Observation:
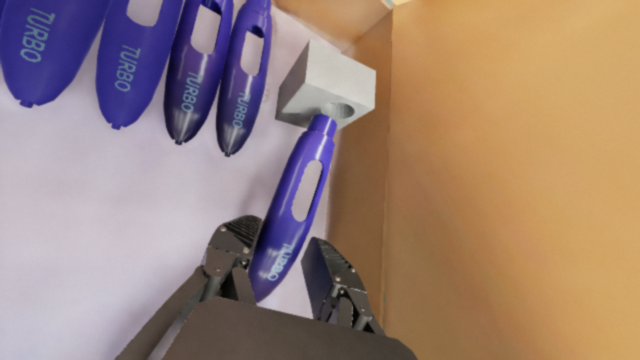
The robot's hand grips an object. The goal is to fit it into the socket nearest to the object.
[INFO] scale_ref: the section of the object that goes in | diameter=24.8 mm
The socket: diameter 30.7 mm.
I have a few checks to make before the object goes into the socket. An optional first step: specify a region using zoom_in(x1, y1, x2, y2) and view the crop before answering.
zoom_in(220, 60, 380, 220)
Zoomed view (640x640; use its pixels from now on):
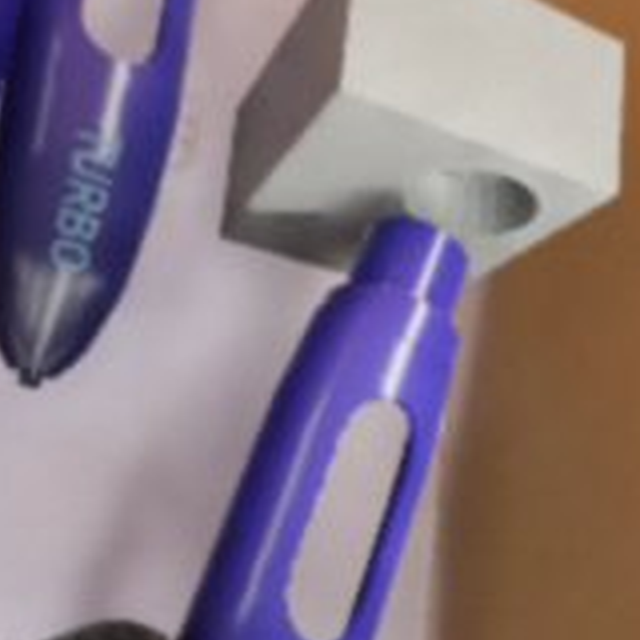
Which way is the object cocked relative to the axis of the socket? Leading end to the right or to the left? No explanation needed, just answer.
right
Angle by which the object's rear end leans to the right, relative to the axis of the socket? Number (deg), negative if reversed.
-13.7
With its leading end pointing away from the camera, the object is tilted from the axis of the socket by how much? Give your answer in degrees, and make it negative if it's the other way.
3.9
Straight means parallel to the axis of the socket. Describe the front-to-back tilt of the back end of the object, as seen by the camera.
Leaning toward the camera
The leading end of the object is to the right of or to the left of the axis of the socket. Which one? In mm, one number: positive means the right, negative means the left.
-11.2
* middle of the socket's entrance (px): (471, 205)
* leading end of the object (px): (418, 246)
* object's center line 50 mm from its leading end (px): (345, 445)
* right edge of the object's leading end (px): (470, 261)
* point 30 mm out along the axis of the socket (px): (461, 329)
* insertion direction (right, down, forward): [0.09, -0.98, 0.19]
